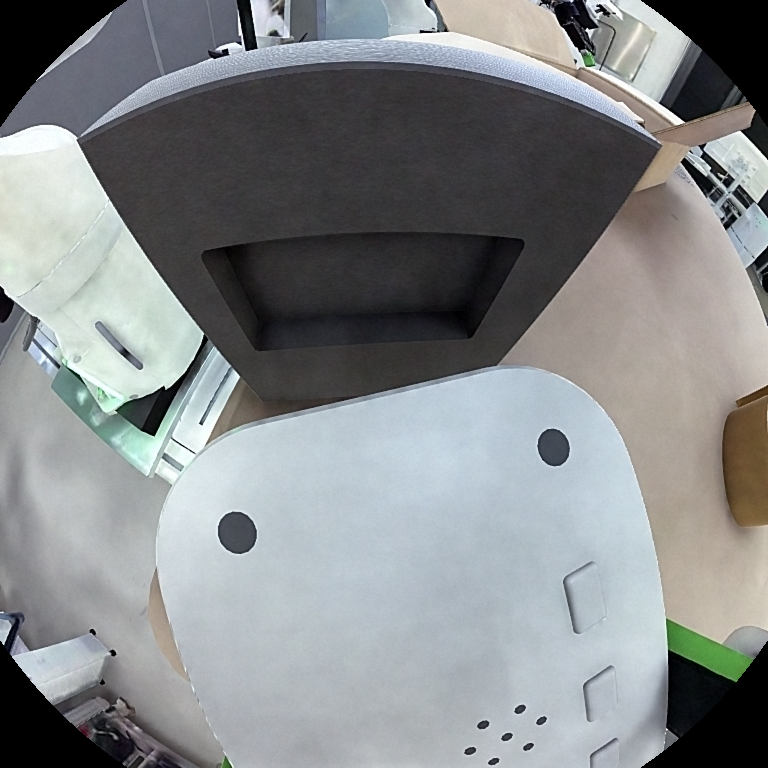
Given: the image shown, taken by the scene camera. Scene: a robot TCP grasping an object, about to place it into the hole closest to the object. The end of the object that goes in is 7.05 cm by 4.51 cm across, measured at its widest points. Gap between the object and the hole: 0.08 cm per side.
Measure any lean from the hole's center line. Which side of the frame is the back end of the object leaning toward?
Right
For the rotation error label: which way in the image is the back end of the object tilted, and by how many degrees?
Right, 9.6°
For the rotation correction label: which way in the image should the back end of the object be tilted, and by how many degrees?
Left, 9.6°
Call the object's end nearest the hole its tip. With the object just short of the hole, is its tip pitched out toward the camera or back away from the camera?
Back away from the camera
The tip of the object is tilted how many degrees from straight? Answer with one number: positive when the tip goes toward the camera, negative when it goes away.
-2.0°
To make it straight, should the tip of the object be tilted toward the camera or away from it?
The tip should be tilted 2.0° toward the camera.
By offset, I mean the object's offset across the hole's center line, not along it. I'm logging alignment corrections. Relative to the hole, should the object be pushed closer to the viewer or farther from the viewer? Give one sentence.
It should be pushed farther from the viewer.
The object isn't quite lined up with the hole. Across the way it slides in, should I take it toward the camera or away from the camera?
away
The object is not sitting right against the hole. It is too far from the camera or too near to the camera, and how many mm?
Too near to the camera, by 4.1 mm.
